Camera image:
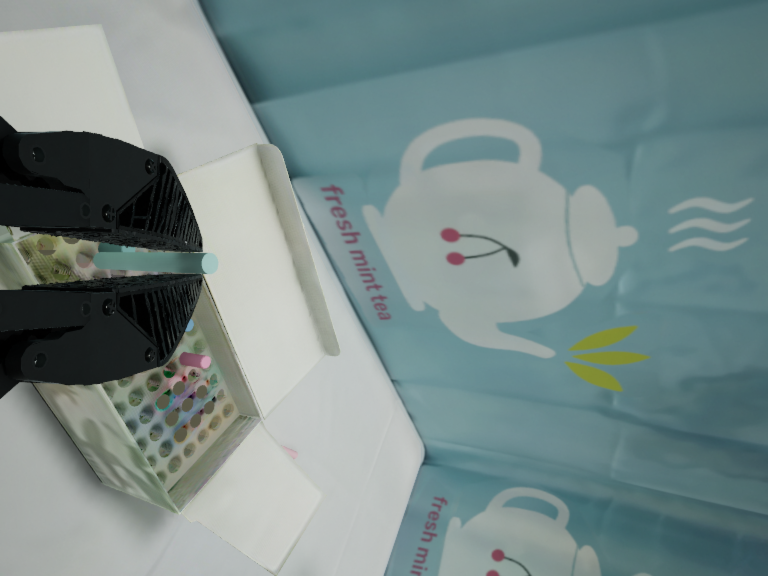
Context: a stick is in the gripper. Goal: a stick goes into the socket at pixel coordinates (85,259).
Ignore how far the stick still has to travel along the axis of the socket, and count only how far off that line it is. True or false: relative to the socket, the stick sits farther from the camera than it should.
False
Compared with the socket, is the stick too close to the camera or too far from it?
Too close
